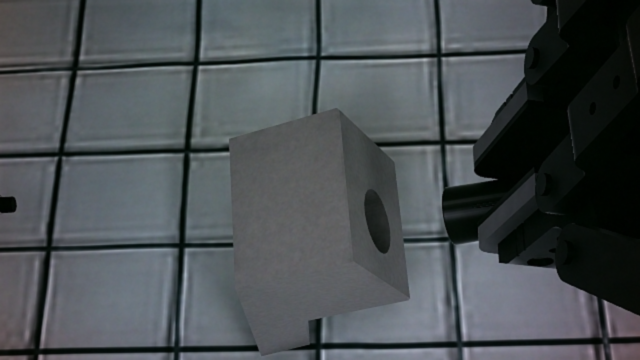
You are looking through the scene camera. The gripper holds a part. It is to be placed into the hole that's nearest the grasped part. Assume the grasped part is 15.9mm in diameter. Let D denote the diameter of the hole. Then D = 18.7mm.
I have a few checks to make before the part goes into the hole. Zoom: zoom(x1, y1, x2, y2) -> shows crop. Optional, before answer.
zoom(260, 110, 490, 340)
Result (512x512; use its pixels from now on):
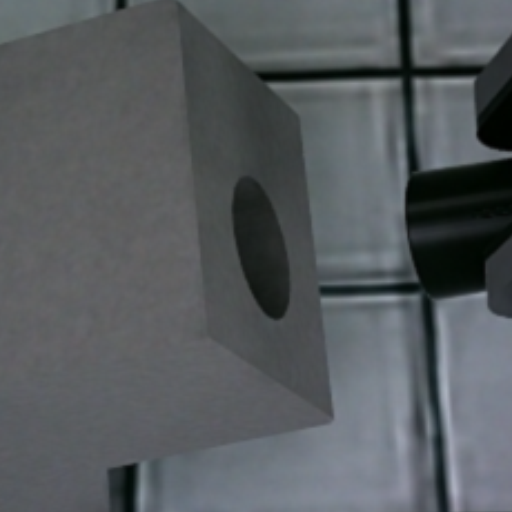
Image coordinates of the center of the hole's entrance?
x=262, y=247
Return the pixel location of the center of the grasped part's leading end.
x=424, y=236
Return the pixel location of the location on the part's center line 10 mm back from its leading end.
x=504, y=223
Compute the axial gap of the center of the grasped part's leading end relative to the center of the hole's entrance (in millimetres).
21.9
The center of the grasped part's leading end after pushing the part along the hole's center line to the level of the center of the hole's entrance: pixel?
x=258, y=274
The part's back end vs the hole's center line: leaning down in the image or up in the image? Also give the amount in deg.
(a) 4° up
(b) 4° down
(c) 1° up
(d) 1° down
b
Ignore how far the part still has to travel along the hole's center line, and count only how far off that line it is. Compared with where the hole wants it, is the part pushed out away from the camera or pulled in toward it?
Pulled in
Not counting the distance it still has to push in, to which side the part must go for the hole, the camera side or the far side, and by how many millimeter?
To the far side, 3.7 mm.
